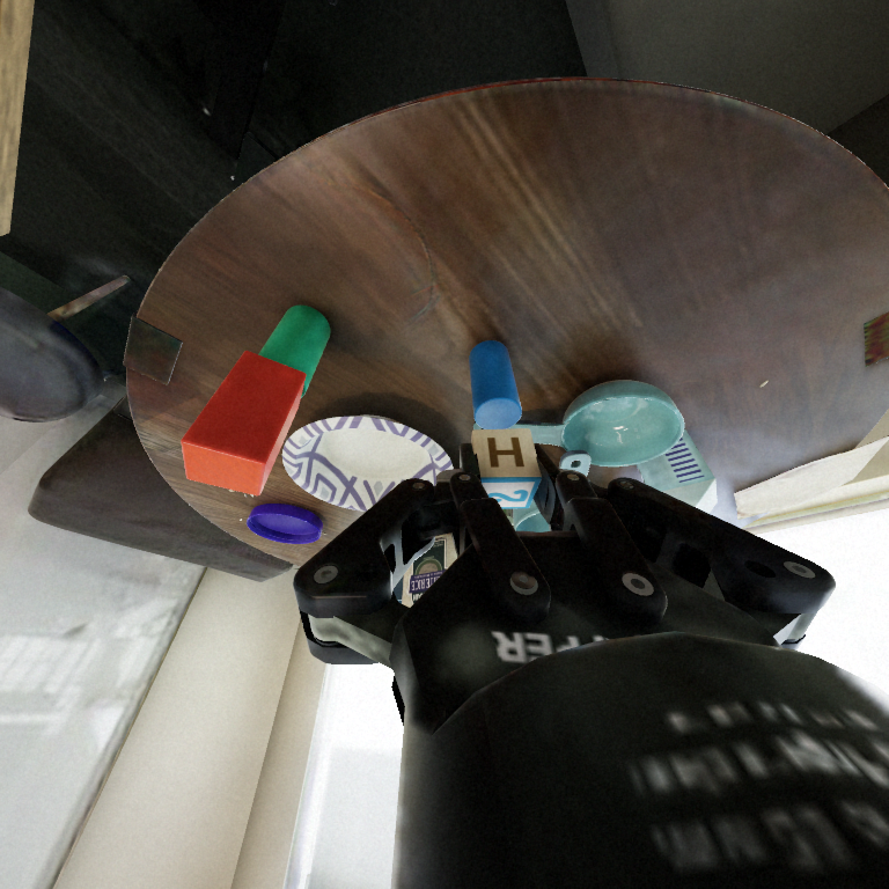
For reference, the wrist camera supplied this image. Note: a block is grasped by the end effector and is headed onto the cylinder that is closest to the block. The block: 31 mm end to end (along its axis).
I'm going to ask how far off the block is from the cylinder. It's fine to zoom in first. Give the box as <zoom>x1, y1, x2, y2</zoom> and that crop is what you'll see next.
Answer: <zoom>400, 350, 550, 500</zoom>
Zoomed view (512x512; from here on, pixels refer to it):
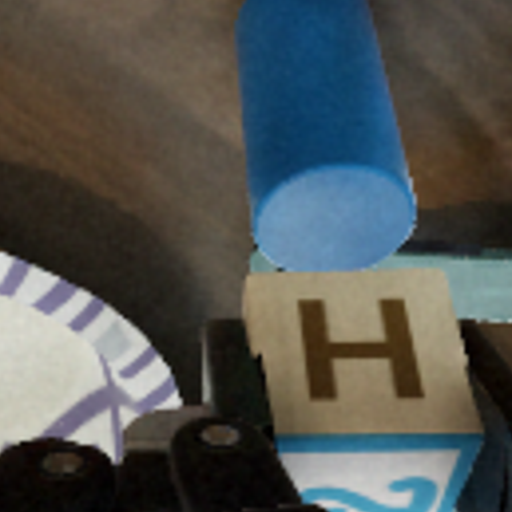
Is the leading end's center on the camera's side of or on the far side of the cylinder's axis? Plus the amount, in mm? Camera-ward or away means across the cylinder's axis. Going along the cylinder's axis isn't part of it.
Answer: camera's side, 3 mm
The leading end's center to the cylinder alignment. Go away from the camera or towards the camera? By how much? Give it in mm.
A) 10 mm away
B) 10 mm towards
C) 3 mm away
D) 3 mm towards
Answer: C
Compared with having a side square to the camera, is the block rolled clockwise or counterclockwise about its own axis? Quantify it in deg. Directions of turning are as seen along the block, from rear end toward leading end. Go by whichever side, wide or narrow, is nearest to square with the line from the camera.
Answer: clockwise, 11°
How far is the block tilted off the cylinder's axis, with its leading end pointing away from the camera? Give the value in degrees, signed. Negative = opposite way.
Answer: -1
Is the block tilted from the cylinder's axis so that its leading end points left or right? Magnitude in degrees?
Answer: 0°
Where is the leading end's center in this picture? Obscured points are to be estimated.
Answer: [333, 327]
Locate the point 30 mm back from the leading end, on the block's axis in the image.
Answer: [357, 490]
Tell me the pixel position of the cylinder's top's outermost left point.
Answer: [252, 238]
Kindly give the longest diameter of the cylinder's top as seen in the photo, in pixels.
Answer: 167 px
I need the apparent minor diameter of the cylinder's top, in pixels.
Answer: 112 px
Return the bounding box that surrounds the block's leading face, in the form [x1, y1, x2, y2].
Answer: [235, 264, 445, 382]
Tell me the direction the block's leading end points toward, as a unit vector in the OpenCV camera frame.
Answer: [-0.01, -0.78, 0.63]
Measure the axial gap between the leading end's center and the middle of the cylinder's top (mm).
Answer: 26 mm
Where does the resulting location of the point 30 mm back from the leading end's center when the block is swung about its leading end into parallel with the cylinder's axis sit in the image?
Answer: [356, 489]
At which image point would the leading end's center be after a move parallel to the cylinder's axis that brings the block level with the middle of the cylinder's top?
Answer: [316, 215]
